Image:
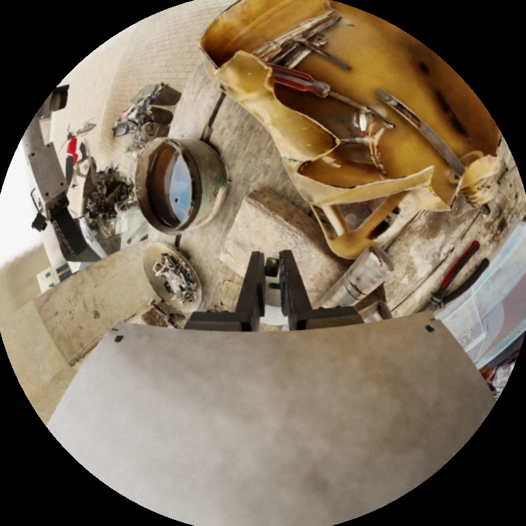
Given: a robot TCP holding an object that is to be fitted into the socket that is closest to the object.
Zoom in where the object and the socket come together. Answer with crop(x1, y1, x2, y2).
crop(210, 210, 310, 310)
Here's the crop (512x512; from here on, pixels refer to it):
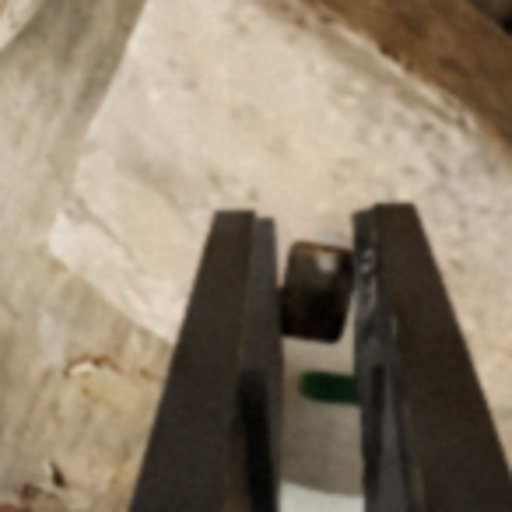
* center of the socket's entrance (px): (340, 389)
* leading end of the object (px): (307, 335)
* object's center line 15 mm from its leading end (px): (325, 254)
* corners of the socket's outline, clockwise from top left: (304, 370), (376, 380), (378, 408), (303, 397)
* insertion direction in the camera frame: [-0.13, 0.85, 0.52]
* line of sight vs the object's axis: 58°
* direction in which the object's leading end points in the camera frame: [-0.16, 0.87, 0.47]
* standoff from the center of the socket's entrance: 11 mm
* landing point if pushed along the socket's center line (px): (296, 389)
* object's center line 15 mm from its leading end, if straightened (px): (322, 255)

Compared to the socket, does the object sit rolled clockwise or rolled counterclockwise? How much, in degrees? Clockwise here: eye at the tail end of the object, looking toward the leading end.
counterclockwise, 1°

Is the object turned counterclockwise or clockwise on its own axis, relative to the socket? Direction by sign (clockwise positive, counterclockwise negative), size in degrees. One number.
-1

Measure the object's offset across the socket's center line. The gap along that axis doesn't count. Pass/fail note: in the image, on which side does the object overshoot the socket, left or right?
Left

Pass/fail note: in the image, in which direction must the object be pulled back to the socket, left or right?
Right
